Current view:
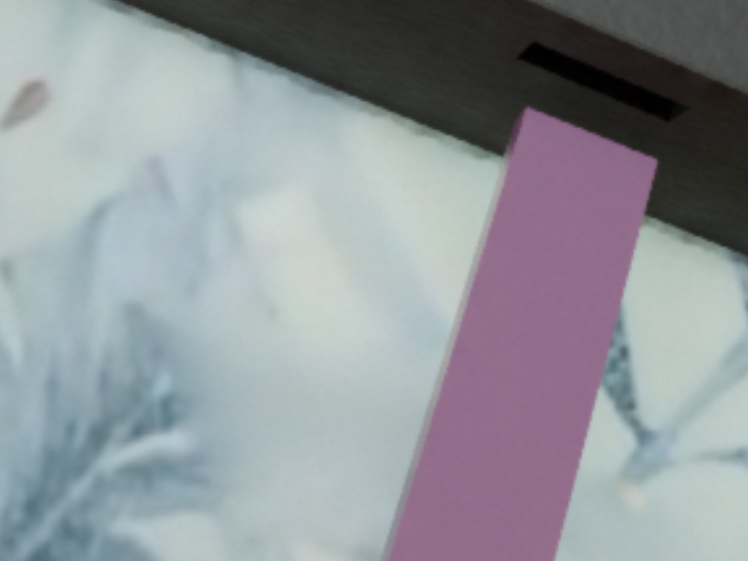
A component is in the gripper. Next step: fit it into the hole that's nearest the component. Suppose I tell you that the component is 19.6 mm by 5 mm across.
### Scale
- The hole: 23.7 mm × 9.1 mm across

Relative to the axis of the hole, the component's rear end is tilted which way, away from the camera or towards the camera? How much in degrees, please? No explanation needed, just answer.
10 degrees towards

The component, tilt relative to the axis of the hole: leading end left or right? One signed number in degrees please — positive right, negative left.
-3

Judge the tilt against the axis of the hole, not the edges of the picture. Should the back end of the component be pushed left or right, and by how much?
Left, 3°

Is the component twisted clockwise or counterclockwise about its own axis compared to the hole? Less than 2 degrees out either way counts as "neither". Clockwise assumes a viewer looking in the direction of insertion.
neither
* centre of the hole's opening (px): (603, 82)
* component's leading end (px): (586, 140)
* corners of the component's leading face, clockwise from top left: (526, 106), (658, 159), (644, 172), (515, 120)
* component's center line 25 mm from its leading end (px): (540, 305)
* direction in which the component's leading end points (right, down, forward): [0.24, -0.86, 0.45]
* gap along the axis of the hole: 8.7 mm
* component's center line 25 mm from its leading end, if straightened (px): (528, 311)
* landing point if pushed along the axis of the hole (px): (606, 83)
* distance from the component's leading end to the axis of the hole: 0.5 mm
